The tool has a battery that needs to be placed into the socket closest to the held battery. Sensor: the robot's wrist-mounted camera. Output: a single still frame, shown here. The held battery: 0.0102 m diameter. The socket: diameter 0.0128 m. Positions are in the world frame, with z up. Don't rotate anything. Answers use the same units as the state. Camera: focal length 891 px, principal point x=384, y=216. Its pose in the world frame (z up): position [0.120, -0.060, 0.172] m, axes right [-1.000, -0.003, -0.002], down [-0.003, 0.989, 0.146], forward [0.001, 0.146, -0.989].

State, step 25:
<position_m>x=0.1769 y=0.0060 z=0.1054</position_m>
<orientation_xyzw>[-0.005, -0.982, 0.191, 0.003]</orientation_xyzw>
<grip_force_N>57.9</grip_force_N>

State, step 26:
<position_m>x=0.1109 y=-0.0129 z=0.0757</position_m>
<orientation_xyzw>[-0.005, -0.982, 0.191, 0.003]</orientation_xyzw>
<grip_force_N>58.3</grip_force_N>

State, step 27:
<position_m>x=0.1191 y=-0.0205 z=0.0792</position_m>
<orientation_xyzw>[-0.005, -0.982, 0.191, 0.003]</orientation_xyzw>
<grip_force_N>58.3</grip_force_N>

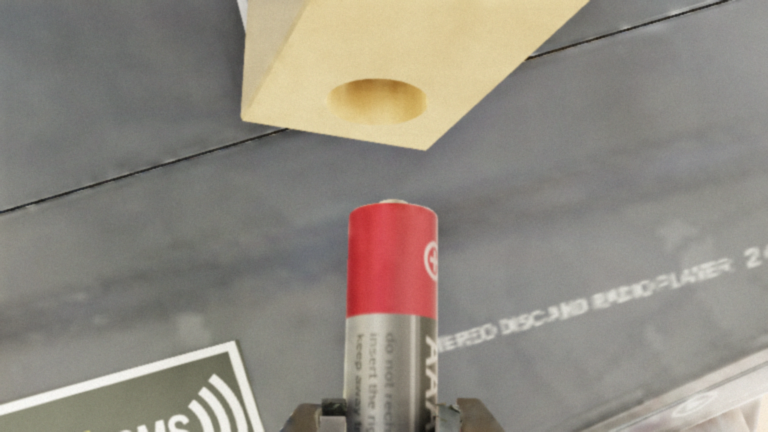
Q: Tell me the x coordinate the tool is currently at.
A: 0.1191 m
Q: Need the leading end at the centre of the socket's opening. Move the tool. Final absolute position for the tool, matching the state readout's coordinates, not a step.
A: x=0.1211 y=-0.0318 z=0.0710
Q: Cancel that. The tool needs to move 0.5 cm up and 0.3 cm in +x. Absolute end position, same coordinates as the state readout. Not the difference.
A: x=0.1221 y=-0.0205 z=0.0842
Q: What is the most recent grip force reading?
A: 58.3 N
